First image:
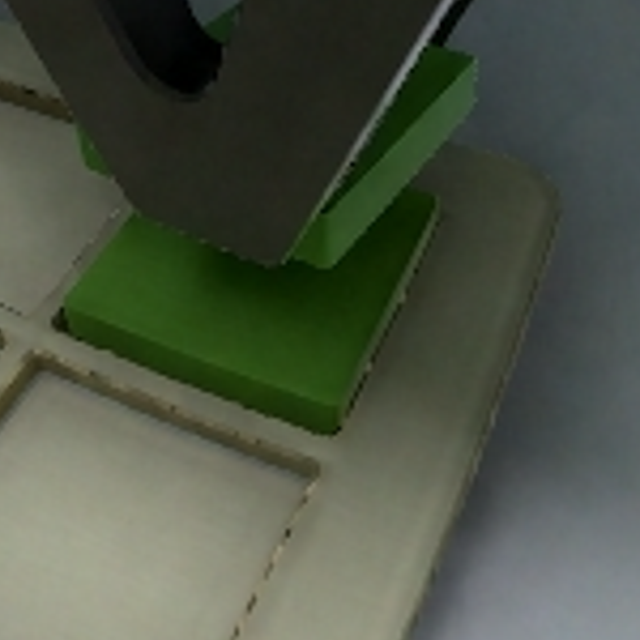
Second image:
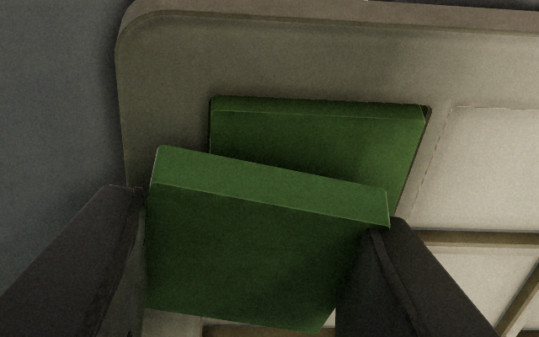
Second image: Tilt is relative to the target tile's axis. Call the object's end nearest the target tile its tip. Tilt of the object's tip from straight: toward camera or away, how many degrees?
Toward, 3°
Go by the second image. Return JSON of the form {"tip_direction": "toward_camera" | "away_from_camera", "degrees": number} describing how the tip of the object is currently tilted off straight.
{"tip_direction": "toward_camera", "degrees": 3}
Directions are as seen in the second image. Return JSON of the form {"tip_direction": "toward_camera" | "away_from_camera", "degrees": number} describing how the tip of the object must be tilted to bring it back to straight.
{"tip_direction": "away_from_camera", "degrees": 3}
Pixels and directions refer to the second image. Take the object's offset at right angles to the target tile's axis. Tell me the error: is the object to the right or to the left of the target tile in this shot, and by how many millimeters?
To the left, 7 millimeters
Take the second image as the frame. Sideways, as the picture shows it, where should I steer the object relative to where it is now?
Further right
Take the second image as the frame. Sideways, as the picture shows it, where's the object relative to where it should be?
Too far left
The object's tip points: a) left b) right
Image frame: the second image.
b
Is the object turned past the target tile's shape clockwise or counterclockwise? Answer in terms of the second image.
clockwise
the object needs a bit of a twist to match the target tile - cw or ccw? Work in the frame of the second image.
ccw
